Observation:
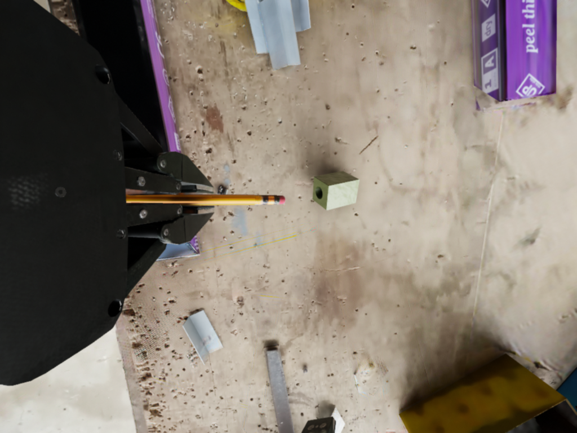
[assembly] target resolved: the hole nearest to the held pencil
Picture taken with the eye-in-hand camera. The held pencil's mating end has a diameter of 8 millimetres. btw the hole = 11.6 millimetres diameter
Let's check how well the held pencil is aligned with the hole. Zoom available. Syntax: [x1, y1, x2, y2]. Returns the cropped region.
[250, 160, 350, 260]
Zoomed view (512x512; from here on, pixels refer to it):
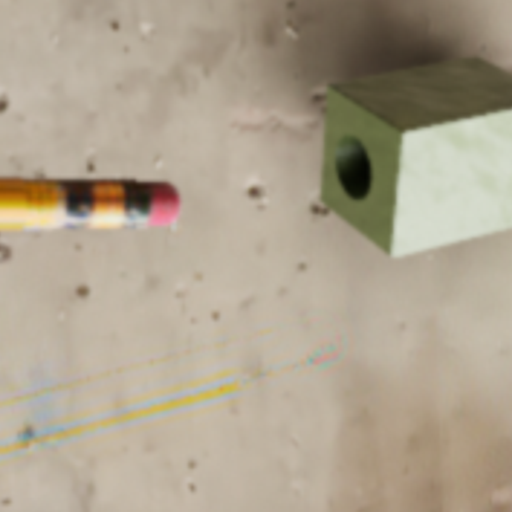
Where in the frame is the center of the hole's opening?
(353, 167)
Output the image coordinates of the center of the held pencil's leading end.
(179, 203)
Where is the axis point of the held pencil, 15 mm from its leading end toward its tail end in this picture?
(90, 203)
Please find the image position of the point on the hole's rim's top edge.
(346, 134)
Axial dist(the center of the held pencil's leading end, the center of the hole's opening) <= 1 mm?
No
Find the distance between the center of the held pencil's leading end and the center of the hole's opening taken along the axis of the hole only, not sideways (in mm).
33.5
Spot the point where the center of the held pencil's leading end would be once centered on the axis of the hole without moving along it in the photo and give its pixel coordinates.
(178, 205)
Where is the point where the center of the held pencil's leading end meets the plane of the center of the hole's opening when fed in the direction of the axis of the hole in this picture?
(353, 165)
